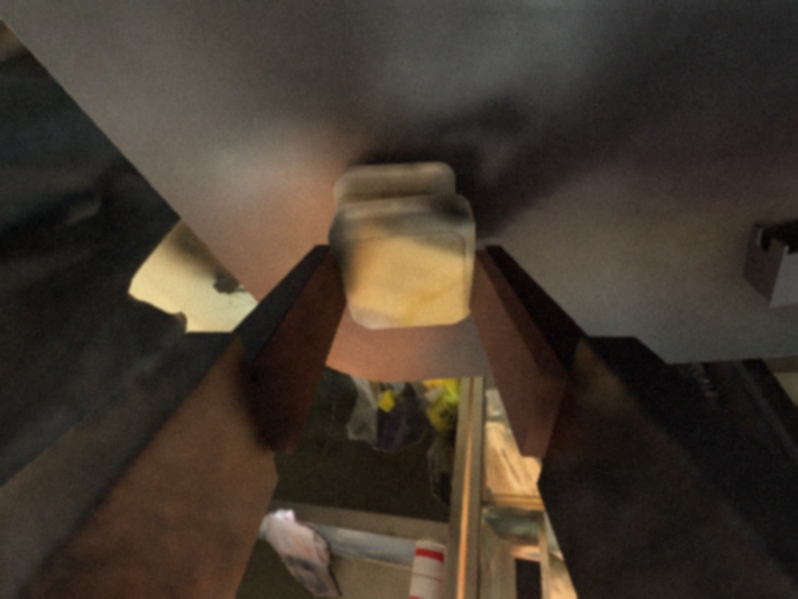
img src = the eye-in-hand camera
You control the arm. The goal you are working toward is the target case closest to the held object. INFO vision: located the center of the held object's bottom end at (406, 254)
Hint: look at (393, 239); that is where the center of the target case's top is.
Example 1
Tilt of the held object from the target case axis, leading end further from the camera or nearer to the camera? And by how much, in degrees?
Further, 3.8°
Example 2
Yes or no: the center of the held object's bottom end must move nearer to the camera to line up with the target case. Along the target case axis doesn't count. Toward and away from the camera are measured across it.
No
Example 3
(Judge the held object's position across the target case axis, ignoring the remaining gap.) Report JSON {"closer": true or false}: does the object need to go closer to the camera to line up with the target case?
{"closer": false}
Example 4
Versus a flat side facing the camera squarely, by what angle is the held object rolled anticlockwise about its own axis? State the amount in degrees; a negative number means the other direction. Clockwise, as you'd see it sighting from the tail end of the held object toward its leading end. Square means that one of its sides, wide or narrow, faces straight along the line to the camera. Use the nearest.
7.1
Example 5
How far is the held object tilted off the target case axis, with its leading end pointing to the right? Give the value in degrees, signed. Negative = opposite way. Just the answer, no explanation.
-9.1
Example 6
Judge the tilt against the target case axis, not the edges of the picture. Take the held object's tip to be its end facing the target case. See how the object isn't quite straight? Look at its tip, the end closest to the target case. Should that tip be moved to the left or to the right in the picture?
Right
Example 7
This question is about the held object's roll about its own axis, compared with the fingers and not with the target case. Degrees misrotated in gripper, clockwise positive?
-6.8°
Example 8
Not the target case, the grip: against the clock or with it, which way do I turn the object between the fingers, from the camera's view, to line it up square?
with
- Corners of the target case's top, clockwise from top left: (331, 191), (443, 188), (446, 281), (354, 278)
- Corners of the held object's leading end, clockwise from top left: (329, 203), (470, 188), (468, 295), (358, 304)
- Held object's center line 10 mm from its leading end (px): (405, 278)
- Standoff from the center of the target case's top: 7.4 mm
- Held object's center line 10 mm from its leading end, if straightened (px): (399, 278)
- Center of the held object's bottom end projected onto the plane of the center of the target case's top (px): (410, 239)
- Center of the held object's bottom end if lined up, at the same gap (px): (387, 254)
